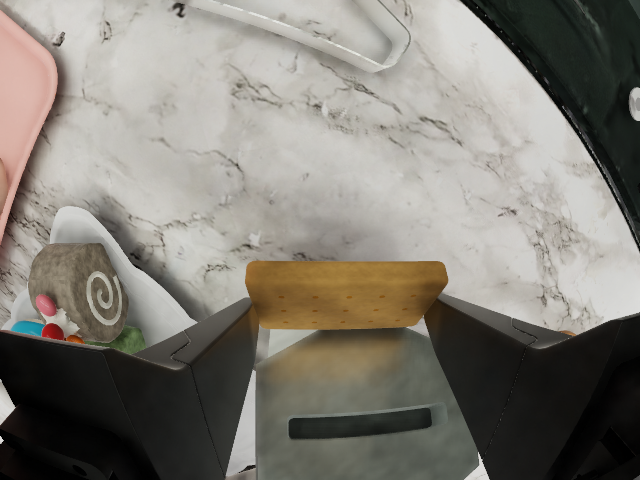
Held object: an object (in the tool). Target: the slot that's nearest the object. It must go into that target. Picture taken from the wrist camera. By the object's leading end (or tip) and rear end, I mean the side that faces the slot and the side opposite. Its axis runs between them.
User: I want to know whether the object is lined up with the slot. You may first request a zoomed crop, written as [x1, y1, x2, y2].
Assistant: [170, 100, 550, 480]
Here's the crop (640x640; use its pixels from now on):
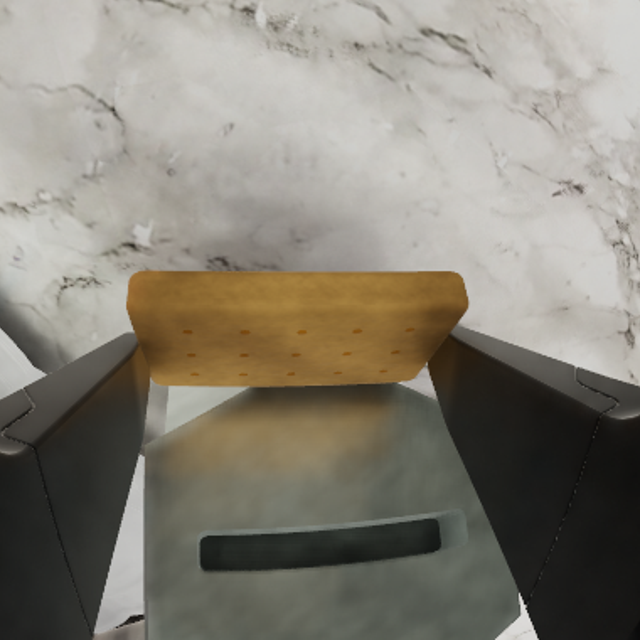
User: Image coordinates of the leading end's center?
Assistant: [286, 372]
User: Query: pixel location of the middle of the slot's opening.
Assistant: [338, 544]
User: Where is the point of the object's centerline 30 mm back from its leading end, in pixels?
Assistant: [306, 307]
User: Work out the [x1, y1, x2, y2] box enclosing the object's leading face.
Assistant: [154, 353, 412, 388]
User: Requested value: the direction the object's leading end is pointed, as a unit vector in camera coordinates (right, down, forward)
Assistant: [-0.06, 0.58, 0.81]
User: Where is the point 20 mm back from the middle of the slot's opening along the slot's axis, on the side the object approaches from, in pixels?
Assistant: [361, 537]
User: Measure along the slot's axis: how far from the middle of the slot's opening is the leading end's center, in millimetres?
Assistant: Unclear from nearly end-on: about 5 to 19 mm. A look from the side would help.
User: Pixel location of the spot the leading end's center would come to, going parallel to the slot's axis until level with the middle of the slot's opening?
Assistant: [282, 384]
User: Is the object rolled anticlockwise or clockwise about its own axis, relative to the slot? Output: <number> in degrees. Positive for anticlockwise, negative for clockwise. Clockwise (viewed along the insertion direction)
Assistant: -1
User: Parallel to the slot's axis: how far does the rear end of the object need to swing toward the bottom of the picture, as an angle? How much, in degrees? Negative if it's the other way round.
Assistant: +1
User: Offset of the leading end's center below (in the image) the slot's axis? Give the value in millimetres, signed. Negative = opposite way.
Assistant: -37.0
